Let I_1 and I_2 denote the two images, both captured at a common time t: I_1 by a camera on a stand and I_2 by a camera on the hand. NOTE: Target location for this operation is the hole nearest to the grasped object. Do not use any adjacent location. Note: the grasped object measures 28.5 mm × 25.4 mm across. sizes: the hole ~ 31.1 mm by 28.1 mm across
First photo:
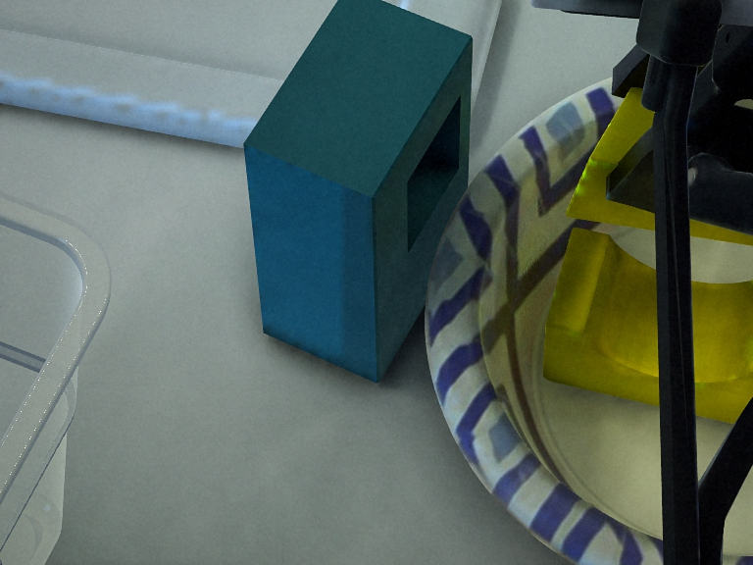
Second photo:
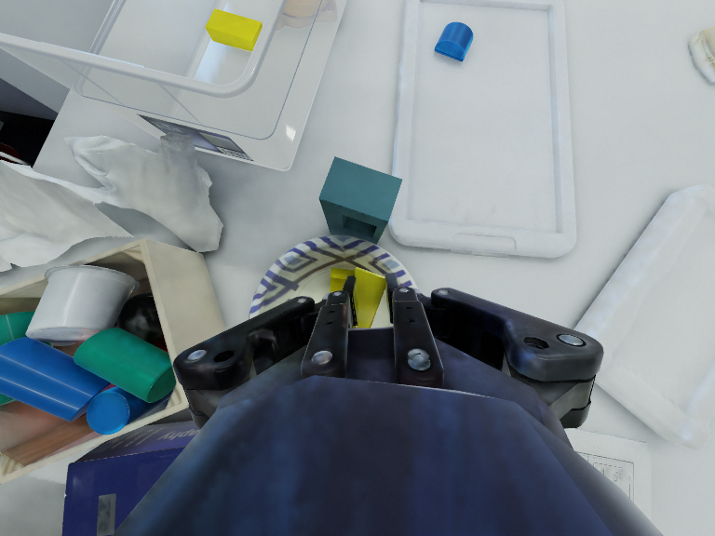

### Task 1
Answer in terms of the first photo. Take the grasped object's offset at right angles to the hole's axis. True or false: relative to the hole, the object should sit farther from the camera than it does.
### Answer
False
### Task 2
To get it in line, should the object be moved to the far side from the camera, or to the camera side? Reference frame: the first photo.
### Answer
To the camera side, 7.0 mm.
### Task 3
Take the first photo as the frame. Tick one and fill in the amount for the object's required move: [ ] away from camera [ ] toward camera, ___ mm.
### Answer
Toward camera, 7.0 mm
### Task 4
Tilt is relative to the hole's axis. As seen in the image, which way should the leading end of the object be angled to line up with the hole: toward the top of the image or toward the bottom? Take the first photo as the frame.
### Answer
bottom
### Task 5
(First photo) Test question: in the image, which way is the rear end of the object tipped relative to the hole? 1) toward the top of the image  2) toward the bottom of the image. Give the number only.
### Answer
2
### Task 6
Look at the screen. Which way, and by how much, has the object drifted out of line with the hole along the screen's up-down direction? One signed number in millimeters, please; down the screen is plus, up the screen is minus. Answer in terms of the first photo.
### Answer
-20.8 mm
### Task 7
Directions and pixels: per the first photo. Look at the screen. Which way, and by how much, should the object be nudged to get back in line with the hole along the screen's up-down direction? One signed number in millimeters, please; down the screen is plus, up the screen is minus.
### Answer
+20.8 mm
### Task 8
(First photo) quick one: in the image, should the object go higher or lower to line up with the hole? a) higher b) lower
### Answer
b
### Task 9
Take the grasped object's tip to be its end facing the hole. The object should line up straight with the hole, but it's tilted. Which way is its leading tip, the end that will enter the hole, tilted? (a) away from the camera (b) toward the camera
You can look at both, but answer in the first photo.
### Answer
b
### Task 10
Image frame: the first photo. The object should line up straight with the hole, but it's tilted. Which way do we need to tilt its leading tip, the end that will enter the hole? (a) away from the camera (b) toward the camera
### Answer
a
